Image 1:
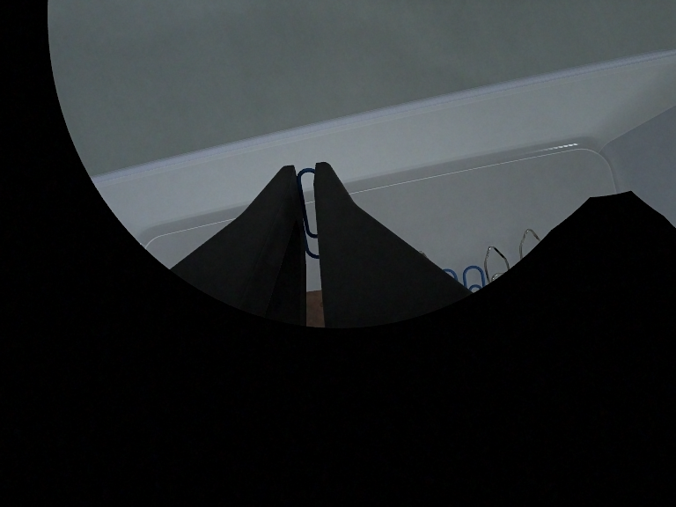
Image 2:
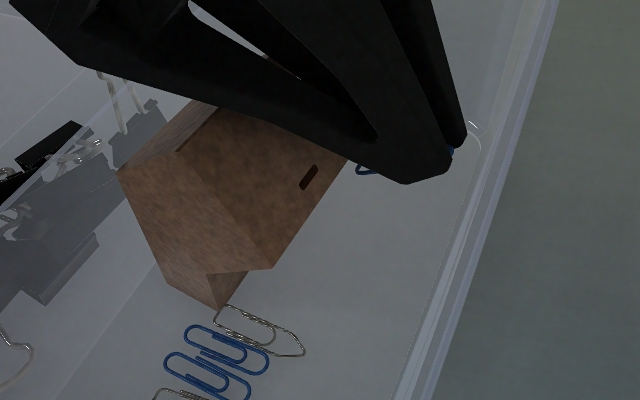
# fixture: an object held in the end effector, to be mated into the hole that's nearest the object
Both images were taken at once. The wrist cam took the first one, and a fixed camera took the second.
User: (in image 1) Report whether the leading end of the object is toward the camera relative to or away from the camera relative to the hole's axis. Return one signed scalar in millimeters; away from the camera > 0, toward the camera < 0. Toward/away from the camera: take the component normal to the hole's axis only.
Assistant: +0.5
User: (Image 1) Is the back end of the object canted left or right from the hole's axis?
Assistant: Right
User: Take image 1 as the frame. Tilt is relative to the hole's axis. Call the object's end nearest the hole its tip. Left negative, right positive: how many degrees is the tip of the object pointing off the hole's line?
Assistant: -6°
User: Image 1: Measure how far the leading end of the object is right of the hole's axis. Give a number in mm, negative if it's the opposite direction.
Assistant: -0.4
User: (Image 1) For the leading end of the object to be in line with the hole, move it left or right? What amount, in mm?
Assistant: 0.4 mm right
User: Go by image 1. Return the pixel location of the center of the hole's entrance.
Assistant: [334, 302]
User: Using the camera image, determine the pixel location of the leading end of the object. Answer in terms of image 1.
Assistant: [320, 258]
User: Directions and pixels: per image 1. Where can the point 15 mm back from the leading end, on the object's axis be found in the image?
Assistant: [312, 212]
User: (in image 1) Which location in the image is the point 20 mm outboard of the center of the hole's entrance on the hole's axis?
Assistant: [319, 249]
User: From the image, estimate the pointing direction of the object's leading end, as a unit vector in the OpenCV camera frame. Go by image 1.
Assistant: [0.11, 0.81, 0.58]
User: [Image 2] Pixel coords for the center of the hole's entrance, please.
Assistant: [308, 177]
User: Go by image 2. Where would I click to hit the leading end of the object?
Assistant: [357, 165]
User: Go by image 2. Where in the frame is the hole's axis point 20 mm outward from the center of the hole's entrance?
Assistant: [366, 163]
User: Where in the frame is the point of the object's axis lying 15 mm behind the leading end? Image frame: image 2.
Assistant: [405, 159]
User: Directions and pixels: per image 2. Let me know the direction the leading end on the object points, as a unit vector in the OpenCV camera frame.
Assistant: [-0.66, 0.06, 0.74]
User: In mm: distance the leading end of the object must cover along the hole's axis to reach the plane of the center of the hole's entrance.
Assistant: 16.6 mm
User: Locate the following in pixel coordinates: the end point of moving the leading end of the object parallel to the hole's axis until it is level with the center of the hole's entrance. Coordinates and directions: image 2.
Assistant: [310, 176]
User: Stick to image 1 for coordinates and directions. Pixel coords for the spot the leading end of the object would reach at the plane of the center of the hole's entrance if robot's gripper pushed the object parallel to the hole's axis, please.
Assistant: [332, 302]
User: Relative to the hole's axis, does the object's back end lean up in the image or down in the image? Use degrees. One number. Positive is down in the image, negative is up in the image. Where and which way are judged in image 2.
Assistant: +3
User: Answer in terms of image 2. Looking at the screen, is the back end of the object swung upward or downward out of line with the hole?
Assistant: downward
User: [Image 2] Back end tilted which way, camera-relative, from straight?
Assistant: Toward the camera.
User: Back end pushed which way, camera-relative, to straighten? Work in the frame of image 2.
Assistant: Away from the camera.
